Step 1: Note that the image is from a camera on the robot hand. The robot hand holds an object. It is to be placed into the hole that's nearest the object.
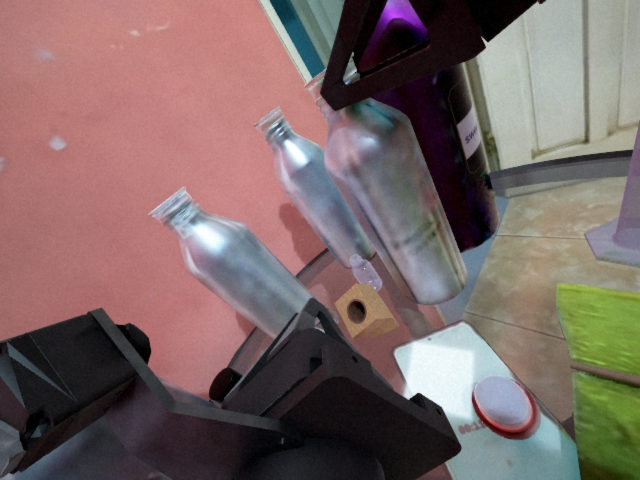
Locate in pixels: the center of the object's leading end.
[330, 320]

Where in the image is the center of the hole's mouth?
[356, 311]

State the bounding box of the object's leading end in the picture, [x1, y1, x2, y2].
[322, 310, 338, 331]

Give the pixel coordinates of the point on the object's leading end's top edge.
[331, 310]

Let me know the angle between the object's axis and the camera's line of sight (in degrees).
39

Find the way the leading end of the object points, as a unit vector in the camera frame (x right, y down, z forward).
[0.62, 0.43, 0.65]

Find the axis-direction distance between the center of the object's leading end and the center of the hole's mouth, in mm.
35.4

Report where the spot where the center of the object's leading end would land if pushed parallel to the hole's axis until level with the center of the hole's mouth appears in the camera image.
[355, 319]

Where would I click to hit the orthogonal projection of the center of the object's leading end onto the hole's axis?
[331, 312]

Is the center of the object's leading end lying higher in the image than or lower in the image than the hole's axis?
lower
